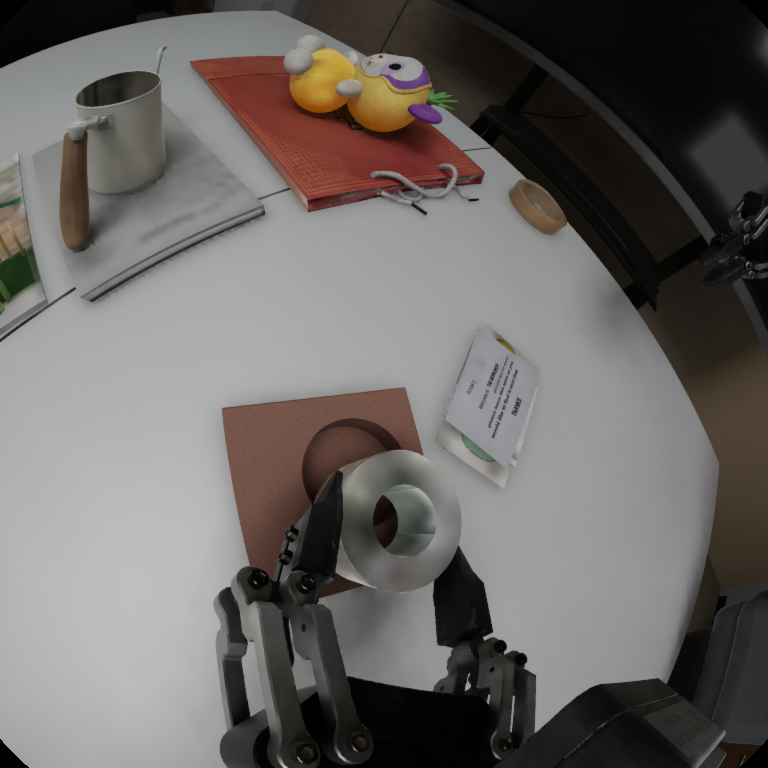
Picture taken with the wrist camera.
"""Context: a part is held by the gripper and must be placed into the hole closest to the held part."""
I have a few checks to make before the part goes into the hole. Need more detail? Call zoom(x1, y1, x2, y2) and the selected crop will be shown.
zoom(200, 410, 550, 760)
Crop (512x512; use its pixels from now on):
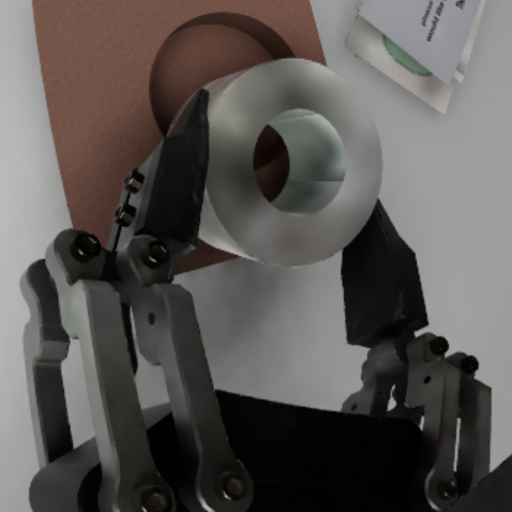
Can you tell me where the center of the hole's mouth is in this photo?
(231, 91)
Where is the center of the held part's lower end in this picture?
(249, 163)
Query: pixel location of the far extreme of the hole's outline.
(303, 76)
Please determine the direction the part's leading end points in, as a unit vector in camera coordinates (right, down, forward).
[-0.49, 0.33, 0.80]
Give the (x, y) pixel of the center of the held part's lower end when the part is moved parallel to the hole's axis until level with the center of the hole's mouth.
(227, 164)
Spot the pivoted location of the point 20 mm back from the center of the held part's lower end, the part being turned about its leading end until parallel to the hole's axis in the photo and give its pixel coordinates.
(272, 163)
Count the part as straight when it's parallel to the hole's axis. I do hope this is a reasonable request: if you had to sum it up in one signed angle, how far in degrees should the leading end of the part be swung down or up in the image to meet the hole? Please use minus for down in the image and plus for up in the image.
-2°
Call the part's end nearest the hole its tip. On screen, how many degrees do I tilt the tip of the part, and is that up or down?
2°, down
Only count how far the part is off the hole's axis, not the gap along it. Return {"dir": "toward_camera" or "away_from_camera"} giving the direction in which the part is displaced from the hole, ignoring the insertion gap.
{"dir": "toward_camera"}
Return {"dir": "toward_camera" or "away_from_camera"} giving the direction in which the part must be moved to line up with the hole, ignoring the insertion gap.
{"dir": "away_from_camera"}
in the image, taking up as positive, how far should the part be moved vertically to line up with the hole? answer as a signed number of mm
+27.8 mm
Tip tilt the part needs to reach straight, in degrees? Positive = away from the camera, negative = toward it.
+7°
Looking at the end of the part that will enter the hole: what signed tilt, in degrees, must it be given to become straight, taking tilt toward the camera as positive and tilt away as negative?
-7°
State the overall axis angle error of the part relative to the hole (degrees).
7
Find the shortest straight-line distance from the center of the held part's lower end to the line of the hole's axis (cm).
2.90
